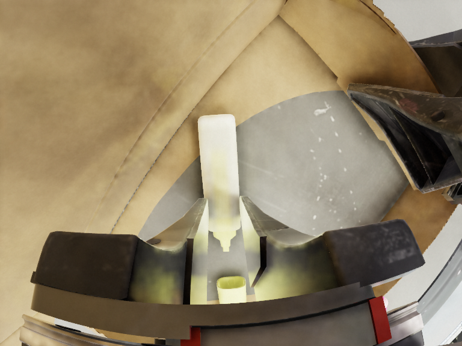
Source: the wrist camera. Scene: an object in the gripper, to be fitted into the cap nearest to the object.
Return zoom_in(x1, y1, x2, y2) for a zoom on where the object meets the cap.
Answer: zoom_in(180, 190, 280, 290)
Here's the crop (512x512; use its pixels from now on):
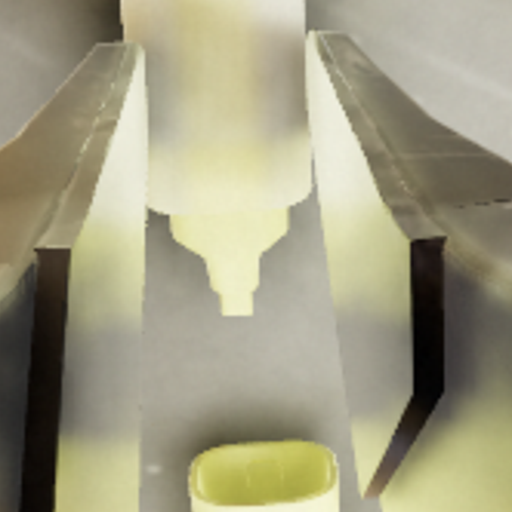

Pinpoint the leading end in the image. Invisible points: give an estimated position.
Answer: (237, 313)

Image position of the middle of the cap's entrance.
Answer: (263, 473)

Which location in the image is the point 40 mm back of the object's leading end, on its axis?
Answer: (218, 75)

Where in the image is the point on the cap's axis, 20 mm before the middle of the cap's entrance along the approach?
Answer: (254, 379)

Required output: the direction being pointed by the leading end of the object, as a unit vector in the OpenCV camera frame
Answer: [0.05, 0.95, 0.31]

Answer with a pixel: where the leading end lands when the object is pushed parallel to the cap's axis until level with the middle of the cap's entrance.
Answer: (251, 462)

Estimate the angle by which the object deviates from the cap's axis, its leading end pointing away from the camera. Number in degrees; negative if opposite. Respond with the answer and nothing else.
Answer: 3

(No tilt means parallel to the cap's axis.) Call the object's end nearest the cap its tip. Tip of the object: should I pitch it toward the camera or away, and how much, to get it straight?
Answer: Toward, 3°

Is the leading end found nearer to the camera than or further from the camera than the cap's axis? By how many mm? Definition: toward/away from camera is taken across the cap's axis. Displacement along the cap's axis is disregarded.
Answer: Further, 2.9 mm

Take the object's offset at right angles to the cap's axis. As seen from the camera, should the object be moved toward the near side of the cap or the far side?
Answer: near

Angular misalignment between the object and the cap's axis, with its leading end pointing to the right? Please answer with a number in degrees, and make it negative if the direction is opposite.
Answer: 0
